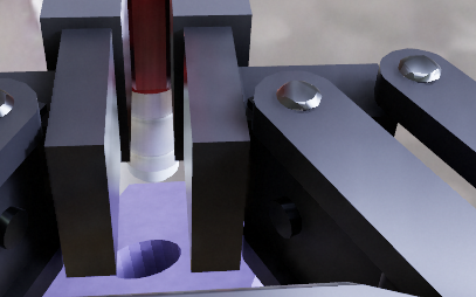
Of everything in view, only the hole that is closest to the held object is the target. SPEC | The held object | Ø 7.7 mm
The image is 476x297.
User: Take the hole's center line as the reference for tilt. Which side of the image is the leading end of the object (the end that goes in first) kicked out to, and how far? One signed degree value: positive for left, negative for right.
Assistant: 6°
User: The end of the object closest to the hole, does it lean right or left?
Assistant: It leans left.
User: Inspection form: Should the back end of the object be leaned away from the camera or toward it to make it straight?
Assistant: The back end should be leaned 24° away from the camera.
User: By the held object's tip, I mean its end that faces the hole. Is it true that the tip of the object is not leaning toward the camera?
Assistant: Yes
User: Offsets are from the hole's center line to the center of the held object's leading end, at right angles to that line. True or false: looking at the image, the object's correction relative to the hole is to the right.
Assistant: False
